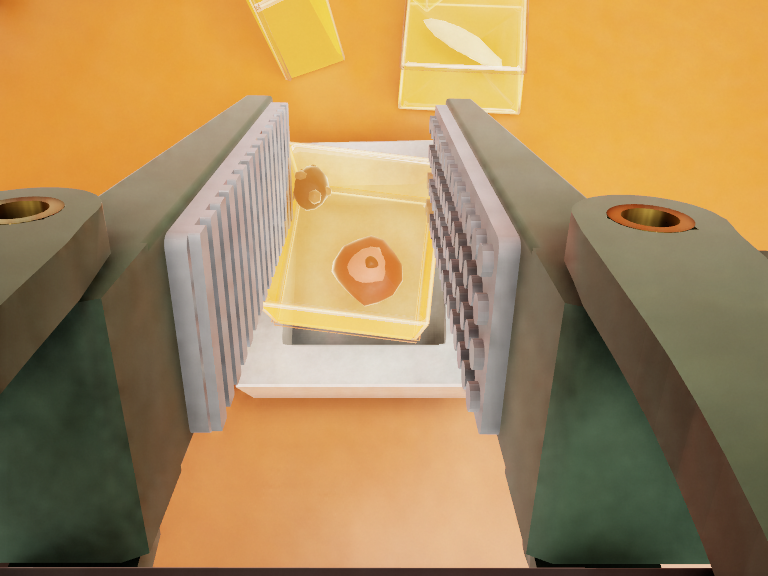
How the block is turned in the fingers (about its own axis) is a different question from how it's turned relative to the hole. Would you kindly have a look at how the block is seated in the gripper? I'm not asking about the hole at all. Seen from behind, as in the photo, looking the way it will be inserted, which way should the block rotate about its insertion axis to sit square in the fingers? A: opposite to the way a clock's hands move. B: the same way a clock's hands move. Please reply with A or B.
A
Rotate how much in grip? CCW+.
+6.9°
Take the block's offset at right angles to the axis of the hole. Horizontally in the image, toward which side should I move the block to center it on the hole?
The right.
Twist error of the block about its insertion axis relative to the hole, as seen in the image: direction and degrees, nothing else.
clockwise 6.5°
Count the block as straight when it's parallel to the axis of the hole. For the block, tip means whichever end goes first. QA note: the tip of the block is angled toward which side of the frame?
Left
